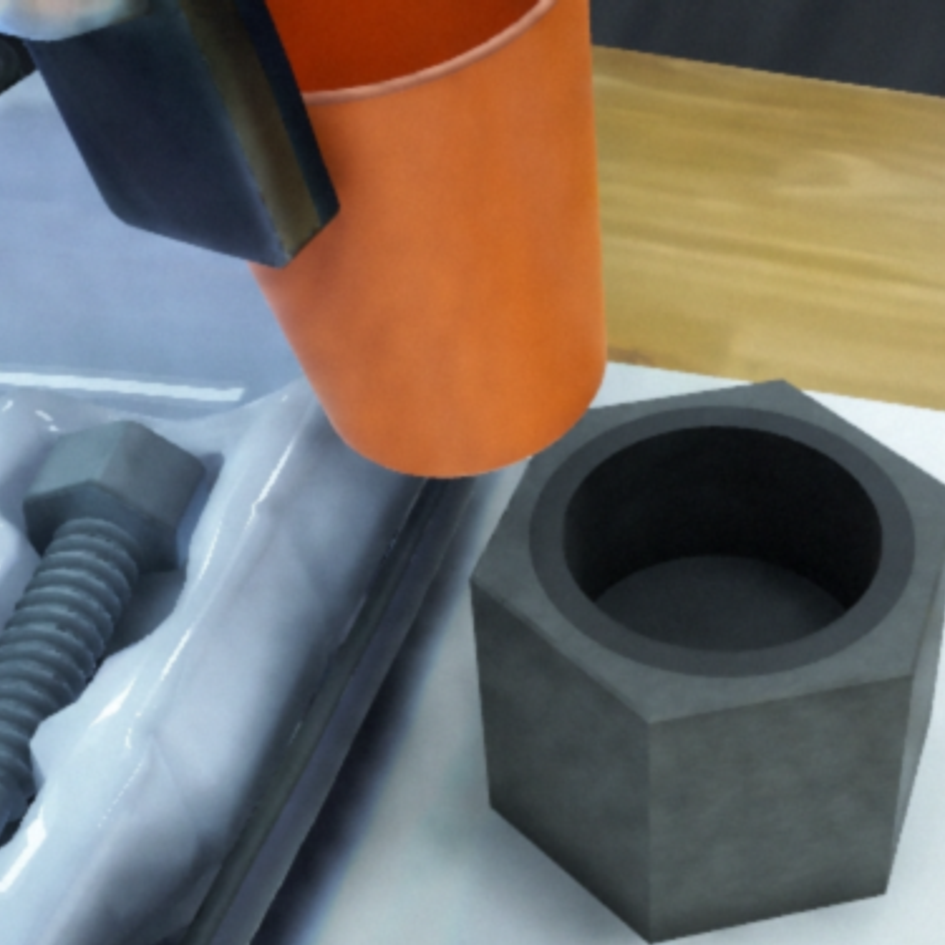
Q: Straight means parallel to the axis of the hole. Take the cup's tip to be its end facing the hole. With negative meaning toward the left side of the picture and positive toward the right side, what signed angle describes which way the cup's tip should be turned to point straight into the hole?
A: -7°
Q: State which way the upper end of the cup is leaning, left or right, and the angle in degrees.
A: Left, 7 degrees
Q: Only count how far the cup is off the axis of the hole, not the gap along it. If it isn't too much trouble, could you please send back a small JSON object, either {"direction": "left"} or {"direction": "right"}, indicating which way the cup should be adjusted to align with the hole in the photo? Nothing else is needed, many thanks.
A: {"direction": "right"}
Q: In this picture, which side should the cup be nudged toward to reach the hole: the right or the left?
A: It should be nudged toward the right.
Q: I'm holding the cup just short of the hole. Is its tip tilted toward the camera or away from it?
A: Away from the camera.
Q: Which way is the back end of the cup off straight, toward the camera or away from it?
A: Toward the camera, by 5°.
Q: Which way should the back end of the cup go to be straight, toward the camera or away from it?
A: Away from the camera, by 5°.
